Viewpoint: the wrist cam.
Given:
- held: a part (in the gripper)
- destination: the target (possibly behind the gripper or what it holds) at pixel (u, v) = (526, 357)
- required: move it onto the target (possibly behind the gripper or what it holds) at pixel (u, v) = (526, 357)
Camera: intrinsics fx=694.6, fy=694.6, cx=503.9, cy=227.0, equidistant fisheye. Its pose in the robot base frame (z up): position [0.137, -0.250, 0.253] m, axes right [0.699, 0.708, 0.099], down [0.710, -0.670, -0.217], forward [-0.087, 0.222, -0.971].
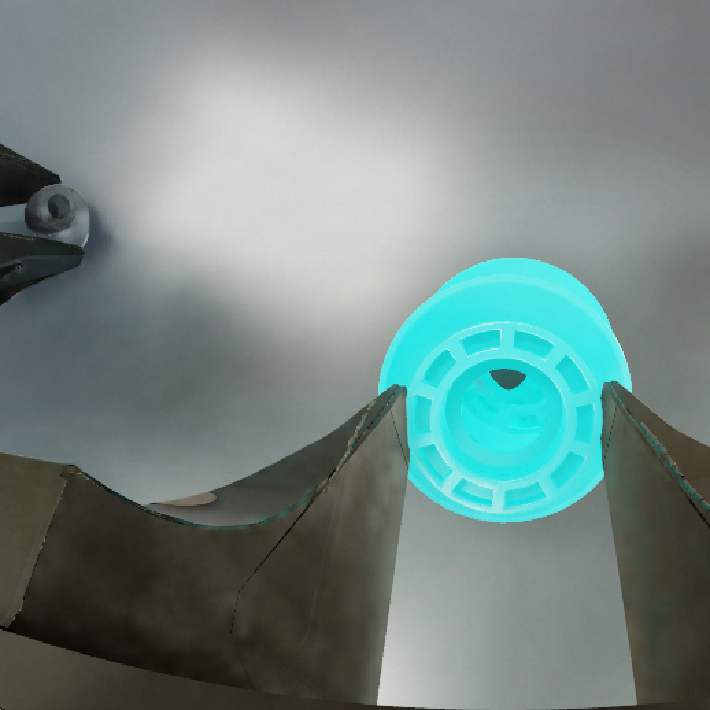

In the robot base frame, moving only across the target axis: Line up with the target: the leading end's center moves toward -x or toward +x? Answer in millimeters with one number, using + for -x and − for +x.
3
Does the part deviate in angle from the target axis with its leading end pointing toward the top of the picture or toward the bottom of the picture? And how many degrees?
Up, 8 degrees
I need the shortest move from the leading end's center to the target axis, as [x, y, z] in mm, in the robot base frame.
[-3.1, 12.9, 0.0]
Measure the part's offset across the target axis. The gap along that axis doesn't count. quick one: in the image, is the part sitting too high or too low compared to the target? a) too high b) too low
b
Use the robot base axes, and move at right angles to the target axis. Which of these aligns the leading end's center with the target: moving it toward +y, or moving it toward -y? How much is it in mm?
+y, 13 mm
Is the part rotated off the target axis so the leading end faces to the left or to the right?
Right
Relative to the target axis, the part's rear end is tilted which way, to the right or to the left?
Left
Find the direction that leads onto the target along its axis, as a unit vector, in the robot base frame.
[0.00, 0.00, -1.00]
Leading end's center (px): (504, 401)
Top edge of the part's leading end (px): (504, 274)
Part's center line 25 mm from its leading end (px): (503, 420)
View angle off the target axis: 8 degrees
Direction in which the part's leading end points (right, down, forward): [0.02, 0.09, 1.00]
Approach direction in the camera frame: [-0.10, 0.22, 0.97]
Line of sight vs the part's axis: 9 degrees
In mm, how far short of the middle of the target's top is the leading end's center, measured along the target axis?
Can't tell exactly when looking along the axis: about 2 to 22 mm. A look from the side would settle it.
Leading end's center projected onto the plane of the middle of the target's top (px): (499, 399)
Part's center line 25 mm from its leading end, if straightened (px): (516, 404)
